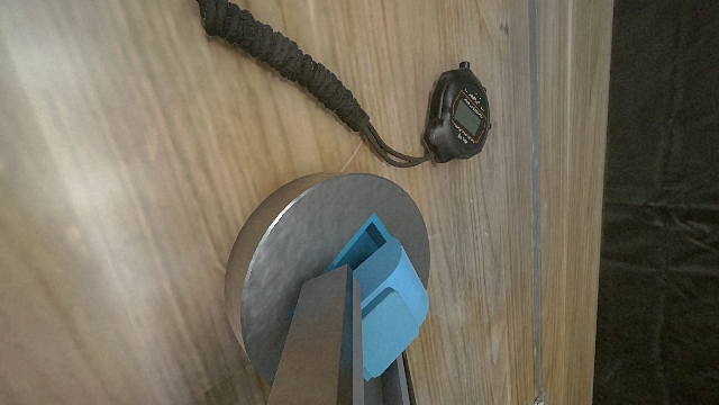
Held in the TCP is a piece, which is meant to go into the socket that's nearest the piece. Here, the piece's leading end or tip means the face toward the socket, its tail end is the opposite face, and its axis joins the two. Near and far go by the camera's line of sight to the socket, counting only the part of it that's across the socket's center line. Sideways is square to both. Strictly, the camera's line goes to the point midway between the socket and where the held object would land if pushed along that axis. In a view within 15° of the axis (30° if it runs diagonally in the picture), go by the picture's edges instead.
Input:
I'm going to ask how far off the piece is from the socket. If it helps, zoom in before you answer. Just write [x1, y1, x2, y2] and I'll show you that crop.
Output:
[150, 130, 420, 400]
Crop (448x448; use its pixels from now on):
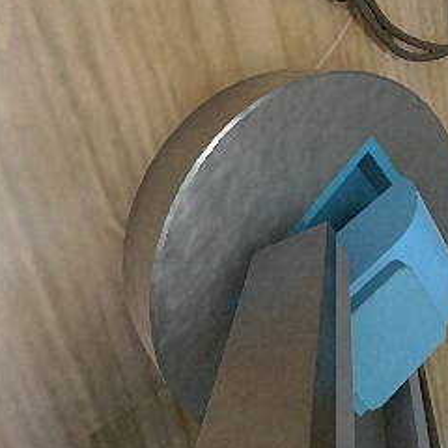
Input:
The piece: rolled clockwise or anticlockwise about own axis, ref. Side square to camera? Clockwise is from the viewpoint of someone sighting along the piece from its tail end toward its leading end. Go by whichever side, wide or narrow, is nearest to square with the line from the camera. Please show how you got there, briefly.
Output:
Across its leading end, its midline runs from (296, 333) to (424, 216)
Square to the camera, that would run from (307, 343) to (416, 204)
So it's rolled about 12° clockwise
Answer: Clockwise
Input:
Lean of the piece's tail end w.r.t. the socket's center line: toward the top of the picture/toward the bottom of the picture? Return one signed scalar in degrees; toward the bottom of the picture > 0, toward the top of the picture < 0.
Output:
7
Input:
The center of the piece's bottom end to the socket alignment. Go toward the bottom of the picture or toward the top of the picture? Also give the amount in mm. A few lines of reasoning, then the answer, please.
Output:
Leading end at (364, 271), socket at (345, 257)
Gap along the axis ≈ 10.5 mm
Pushed straight in, it lands at (341, 258)
Its miss has a component of 2.6 px toward the bottom of the picture
Scale that way ≈ 3.49 px/mm
Offset = 2.6 / 3.49 = 0.7 mm
Answer: Up, 0.7 mm
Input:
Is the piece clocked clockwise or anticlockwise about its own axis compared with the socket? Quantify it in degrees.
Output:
Clockwise, 7 degrees
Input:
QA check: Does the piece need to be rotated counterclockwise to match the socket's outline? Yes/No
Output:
Yes
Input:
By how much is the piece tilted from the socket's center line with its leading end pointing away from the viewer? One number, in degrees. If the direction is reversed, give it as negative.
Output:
5
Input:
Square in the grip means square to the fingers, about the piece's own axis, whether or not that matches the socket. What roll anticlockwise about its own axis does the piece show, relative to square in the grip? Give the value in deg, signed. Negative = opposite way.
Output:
-1
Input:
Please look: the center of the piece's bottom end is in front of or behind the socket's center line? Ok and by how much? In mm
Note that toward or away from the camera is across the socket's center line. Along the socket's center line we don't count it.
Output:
In front, 1.1 mm
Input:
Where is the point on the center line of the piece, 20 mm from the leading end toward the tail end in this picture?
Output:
(406, 307)
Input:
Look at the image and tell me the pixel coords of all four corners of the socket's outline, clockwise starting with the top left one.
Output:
(368, 150), (421, 225), (322, 366), (244, 299)
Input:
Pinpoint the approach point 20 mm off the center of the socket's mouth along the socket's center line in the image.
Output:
(390, 283)
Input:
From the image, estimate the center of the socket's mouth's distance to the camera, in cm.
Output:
14.7 cm
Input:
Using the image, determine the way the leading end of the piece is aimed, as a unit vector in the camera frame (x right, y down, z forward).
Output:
[-0.48, -0.16, 0.86]
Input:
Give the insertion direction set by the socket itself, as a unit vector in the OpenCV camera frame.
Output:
[-0.60, -0.10, 0.79]
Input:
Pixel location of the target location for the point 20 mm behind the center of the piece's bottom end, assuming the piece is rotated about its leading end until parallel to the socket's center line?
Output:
(416, 300)
